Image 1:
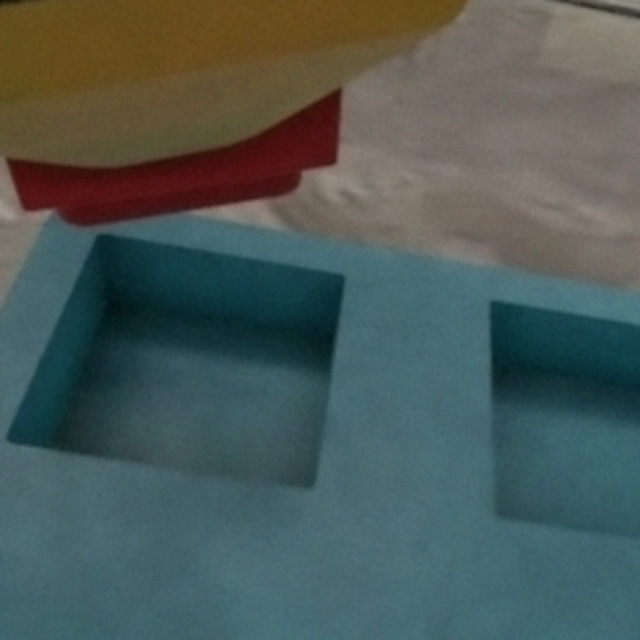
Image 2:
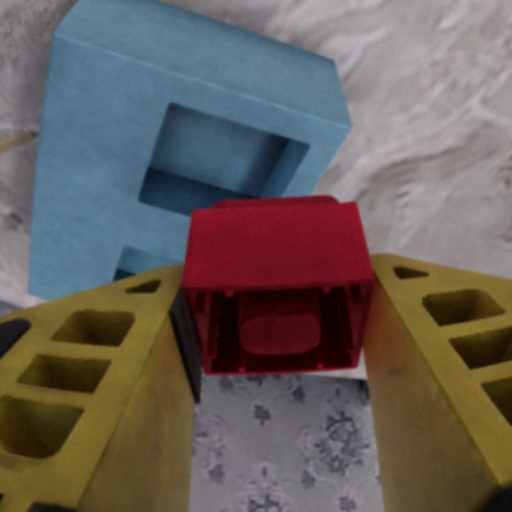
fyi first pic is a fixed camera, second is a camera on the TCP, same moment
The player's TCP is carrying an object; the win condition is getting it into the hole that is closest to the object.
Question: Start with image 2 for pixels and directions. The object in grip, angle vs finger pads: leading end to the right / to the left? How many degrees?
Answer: 0°
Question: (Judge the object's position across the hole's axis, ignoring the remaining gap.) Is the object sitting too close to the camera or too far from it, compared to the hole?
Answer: Too close
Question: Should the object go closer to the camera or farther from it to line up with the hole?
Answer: Farther
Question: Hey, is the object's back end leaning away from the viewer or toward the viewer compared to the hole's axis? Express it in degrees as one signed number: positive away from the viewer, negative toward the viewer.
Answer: -4
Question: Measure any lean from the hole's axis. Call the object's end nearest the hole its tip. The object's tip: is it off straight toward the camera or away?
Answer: Away, by 4°.
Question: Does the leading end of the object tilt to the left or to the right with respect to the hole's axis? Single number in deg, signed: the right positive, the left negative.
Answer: 0
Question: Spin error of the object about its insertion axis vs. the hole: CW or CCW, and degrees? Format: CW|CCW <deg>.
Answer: CCW 24
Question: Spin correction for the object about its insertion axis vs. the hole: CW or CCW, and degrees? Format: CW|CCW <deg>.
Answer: CW 24
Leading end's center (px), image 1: [166, 138]
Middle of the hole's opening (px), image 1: [195, 348]
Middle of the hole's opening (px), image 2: [218, 176]
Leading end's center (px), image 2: [276, 241]
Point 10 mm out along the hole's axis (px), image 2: [216, 204]
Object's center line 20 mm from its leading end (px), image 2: [279, 316]
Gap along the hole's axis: 22.3 mm
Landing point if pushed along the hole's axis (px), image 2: [273, 172]
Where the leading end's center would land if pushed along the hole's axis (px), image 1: [172, 272]
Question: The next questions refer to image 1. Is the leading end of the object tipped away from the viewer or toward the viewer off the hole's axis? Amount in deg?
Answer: Away, 1°
